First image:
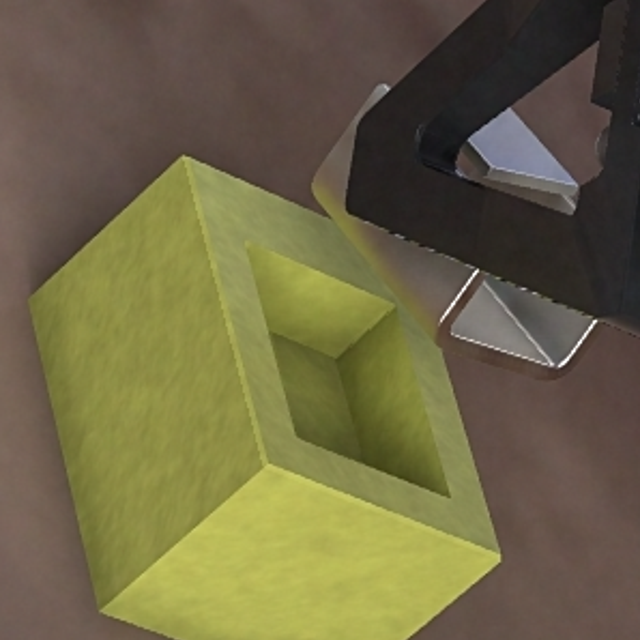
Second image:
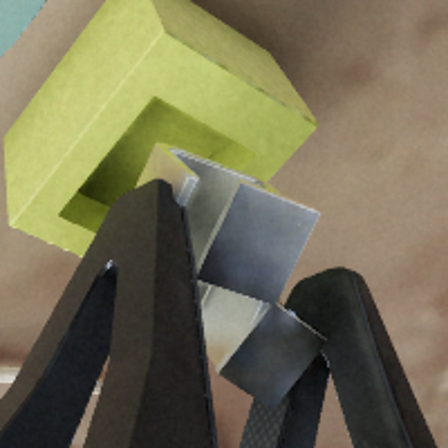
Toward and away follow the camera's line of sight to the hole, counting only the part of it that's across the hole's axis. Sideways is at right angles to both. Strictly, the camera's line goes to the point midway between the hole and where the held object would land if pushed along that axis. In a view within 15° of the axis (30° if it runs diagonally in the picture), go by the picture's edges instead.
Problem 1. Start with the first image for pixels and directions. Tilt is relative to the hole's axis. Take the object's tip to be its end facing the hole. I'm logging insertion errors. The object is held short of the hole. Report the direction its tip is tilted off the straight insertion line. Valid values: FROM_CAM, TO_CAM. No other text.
TO_CAM

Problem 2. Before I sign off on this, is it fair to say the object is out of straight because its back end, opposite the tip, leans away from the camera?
Yes

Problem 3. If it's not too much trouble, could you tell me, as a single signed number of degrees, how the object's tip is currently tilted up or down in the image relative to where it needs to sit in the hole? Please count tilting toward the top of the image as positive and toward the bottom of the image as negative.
-12.3°

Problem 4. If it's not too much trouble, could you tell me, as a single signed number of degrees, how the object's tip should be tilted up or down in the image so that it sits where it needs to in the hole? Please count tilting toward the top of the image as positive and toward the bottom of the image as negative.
+12.3°

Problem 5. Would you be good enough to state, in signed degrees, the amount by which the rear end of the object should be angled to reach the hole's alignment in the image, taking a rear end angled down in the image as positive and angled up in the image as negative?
+12.3°
